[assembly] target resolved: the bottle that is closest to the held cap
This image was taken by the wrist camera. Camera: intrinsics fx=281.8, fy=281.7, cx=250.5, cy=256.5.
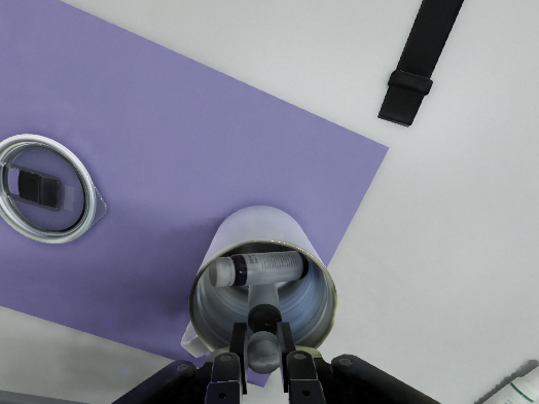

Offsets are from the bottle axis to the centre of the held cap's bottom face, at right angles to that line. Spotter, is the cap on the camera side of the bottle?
No
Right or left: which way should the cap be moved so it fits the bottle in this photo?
right
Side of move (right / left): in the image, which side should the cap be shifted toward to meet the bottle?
Right
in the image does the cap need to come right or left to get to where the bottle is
right
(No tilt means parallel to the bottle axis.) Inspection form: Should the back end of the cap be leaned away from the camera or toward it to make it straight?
The back end should be leaned 15° away from the camera.
